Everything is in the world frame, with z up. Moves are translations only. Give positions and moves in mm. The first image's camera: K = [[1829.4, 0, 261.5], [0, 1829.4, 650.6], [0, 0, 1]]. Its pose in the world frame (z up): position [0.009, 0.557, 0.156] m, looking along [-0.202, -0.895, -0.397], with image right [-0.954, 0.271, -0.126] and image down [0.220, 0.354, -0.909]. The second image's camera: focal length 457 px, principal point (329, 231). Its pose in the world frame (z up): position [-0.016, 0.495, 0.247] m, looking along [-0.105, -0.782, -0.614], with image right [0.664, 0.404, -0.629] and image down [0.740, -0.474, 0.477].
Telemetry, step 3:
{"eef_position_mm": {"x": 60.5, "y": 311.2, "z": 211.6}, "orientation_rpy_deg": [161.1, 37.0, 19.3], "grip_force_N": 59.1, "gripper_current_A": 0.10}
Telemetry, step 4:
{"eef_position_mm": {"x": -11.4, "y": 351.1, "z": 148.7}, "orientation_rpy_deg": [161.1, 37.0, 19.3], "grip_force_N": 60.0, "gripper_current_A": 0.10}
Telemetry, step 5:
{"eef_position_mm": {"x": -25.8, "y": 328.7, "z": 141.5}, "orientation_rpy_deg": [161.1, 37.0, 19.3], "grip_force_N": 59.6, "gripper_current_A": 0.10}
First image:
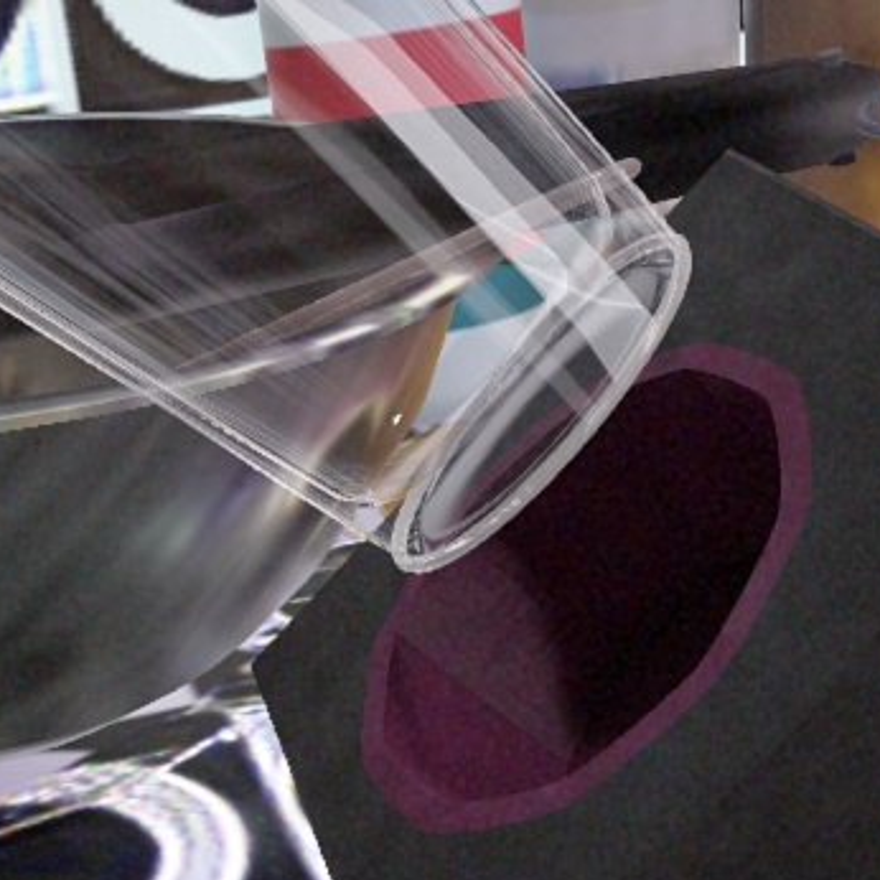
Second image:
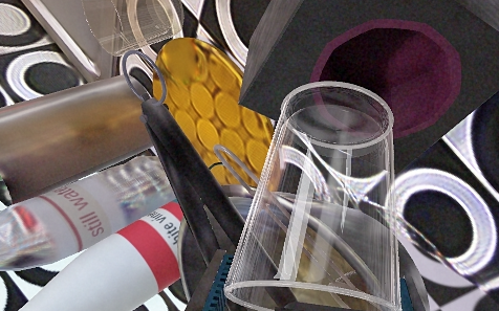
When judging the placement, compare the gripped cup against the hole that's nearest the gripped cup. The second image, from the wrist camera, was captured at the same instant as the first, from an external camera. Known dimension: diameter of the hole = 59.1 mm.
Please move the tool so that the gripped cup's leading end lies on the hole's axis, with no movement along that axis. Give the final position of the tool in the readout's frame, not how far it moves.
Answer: {"x": -15.1, "y": 348.4, "z": 131.9}
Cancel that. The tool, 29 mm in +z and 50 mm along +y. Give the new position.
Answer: {"x": -25.8, "y": 378.7, "z": 170.5}
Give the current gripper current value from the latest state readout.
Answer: 0.10 A
